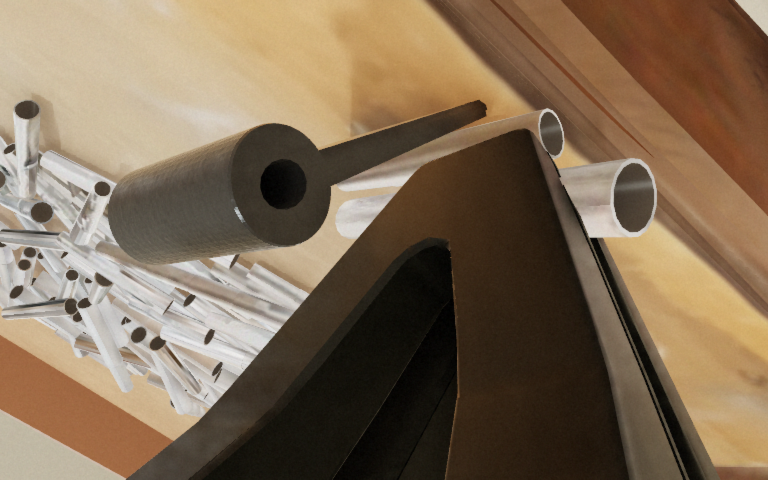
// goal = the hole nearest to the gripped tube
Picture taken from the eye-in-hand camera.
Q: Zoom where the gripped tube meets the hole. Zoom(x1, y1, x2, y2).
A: zoom(200, 100, 460, 360)
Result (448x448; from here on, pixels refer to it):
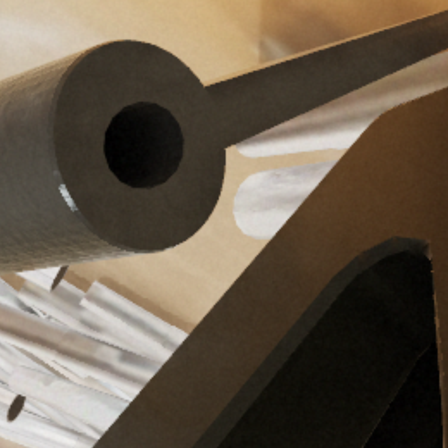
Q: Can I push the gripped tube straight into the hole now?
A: Not yet. Tilt the gripped tube's rear end 3 degrees toward the top of the picture and 4 degrees further from the camera, pivoting on its leading end. Shift the gripped tube 6.6 mm toward the top of the picture. Then slide it straight in.
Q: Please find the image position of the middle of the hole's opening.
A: (144, 145)
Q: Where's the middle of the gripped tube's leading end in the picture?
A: (263, 204)
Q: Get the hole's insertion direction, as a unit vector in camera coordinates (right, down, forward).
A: [-0.70, 0.09, 0.70]
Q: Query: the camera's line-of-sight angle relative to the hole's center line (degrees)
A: 38
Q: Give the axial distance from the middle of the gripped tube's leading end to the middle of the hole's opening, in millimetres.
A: 12.8
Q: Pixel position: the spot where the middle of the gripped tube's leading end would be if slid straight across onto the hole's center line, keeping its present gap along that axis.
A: (247, 119)
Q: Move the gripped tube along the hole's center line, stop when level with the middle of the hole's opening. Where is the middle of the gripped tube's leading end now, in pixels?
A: (160, 222)
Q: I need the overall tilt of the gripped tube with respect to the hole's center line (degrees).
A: 5
